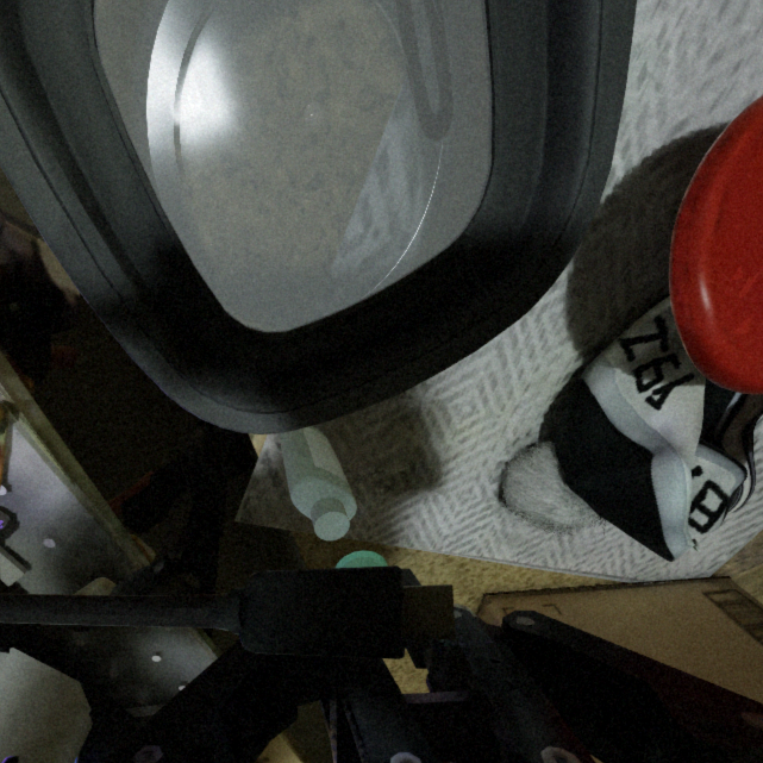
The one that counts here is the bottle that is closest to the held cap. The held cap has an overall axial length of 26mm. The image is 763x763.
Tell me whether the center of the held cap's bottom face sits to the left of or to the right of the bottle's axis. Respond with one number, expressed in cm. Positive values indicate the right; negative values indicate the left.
0.60
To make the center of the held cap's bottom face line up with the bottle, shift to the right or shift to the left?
left
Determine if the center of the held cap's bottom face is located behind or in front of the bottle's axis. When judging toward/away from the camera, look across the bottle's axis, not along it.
in front
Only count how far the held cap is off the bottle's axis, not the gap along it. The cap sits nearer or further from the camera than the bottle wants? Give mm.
Nearer, 1.8 mm.
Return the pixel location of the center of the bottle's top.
x=331, y=526
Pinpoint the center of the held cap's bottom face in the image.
x=360, y=571
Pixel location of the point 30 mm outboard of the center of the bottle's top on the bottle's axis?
x=344, y=566
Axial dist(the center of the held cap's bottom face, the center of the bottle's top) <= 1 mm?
no
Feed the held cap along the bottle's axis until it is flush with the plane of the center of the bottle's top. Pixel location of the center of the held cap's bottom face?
x=342, y=520
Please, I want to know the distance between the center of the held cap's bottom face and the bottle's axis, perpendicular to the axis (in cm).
0.62
